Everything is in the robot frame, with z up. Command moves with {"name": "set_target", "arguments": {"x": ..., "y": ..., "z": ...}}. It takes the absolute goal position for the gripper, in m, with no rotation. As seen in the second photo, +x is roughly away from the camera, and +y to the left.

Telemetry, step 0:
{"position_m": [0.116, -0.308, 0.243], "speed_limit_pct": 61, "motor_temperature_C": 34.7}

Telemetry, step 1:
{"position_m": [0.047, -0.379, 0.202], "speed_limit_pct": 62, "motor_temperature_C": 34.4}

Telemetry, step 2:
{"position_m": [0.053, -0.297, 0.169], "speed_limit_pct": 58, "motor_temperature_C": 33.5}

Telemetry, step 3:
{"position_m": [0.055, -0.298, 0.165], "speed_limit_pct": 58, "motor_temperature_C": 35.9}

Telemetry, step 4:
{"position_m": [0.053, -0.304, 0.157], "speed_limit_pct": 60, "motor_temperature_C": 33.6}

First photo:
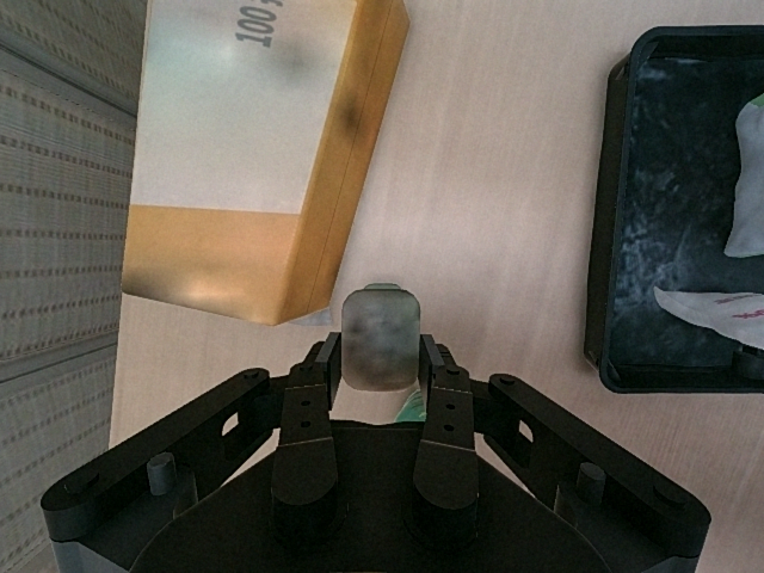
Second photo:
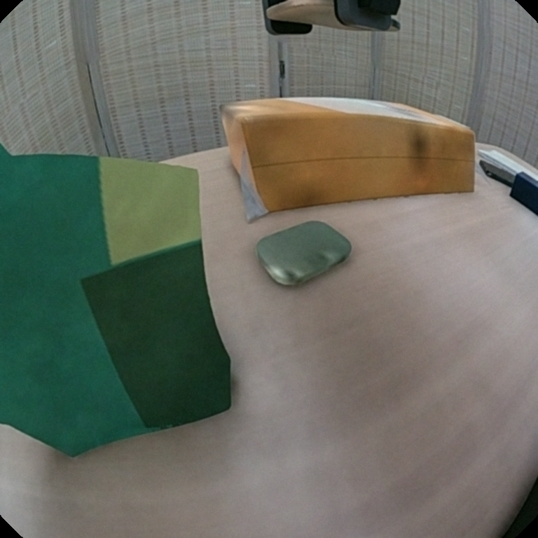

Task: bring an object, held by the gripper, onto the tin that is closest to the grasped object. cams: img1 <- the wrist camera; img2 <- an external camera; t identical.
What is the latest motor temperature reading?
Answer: 33.6 C
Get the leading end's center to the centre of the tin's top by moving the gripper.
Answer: {"name": "set_target", "arguments": {"x": 0.047, "y": -0.293, "z": 0.038}}
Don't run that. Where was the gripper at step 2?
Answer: [0.053, -0.297, 0.169]
